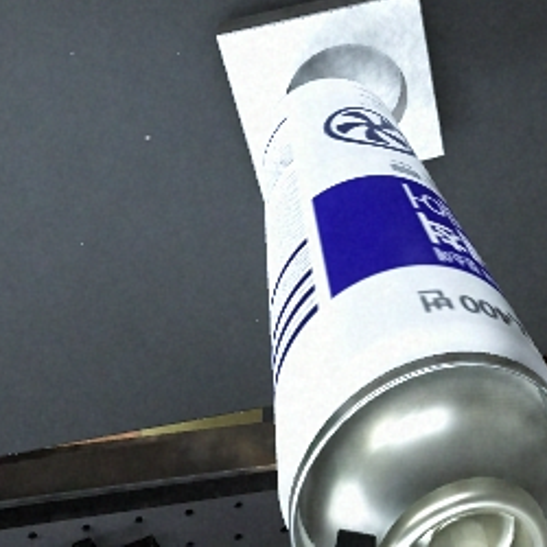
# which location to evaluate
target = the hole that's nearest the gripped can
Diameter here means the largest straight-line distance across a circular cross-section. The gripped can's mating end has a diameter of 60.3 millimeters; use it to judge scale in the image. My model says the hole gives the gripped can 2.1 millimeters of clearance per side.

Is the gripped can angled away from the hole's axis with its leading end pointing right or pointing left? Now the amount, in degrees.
left, 3°
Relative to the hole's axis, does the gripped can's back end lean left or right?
right
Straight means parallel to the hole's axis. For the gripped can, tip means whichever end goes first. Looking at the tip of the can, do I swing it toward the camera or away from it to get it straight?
Toward
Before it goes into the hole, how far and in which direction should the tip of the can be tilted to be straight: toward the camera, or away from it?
7° toward the camera
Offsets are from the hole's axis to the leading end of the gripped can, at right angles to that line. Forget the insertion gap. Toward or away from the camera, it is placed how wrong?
Too much toward the camera
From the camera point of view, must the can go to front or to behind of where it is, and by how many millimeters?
To behind, 4.2 mm
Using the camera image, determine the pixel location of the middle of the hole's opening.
(347, 101)
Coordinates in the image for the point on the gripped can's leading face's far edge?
(341, 192)
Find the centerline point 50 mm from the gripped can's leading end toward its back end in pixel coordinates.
(345, 190)
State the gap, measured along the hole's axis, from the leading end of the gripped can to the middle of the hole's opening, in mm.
35.8 mm
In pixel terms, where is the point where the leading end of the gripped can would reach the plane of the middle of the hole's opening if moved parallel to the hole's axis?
(321, 100)
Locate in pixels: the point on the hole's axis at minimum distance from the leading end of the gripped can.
(357, 137)
